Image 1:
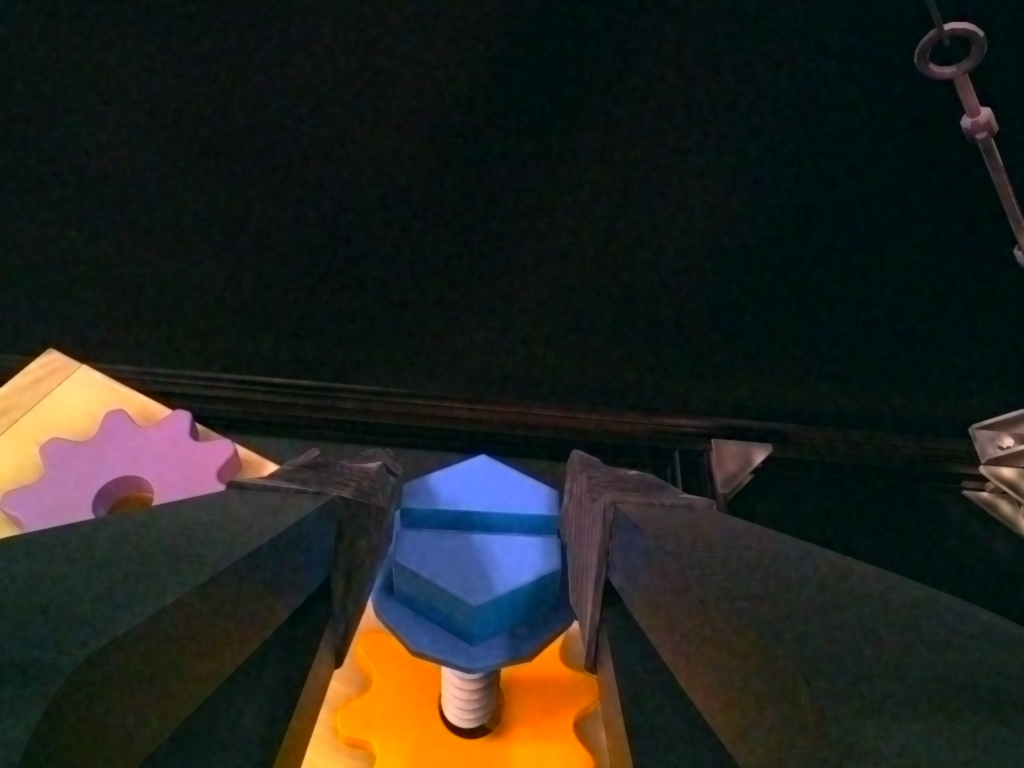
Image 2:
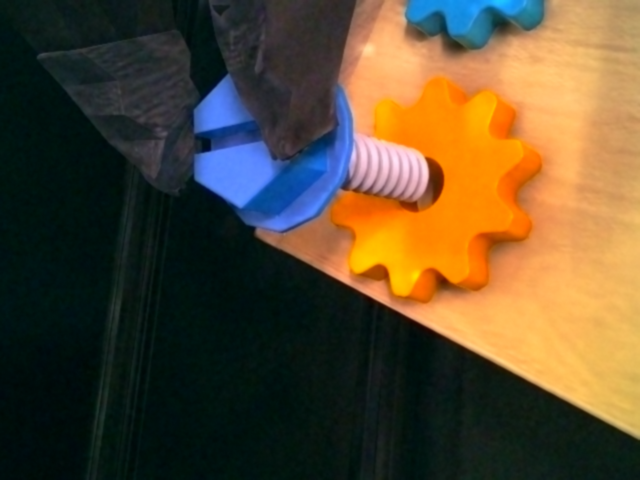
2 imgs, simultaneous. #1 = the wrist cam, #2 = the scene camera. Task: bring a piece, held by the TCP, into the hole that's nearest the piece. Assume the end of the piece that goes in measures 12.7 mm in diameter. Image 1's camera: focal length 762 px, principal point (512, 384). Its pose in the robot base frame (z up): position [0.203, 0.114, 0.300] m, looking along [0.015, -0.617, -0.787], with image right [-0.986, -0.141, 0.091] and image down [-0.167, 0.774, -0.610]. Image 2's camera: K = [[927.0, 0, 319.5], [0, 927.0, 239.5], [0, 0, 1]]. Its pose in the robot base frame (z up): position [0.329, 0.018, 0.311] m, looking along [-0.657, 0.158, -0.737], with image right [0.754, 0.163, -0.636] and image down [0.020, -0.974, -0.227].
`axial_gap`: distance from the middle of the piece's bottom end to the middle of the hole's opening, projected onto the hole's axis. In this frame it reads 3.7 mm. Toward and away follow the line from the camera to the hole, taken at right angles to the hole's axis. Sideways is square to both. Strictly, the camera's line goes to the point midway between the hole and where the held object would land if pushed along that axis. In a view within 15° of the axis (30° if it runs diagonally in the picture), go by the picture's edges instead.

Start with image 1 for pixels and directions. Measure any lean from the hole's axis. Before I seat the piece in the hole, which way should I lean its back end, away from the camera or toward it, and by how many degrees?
Toward the camera, by 8.8 degrees.

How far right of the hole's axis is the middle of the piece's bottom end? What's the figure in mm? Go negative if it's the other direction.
-0.5
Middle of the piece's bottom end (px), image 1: (470, 699)
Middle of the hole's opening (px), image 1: (471, 703)
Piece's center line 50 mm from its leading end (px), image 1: (478, 556)
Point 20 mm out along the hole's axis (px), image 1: (477, 672)
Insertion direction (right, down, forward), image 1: [-0.09, 0.61, 0.79]
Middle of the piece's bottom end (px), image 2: (412, 178)
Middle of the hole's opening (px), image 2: (419, 184)
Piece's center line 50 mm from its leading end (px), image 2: (272, 146)
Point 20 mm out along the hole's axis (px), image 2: (368, 160)
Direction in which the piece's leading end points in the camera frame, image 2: [0.62, 0.07, 0.78]
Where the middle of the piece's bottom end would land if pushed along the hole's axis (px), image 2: (421, 183)
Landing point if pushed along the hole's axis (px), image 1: (469, 705)
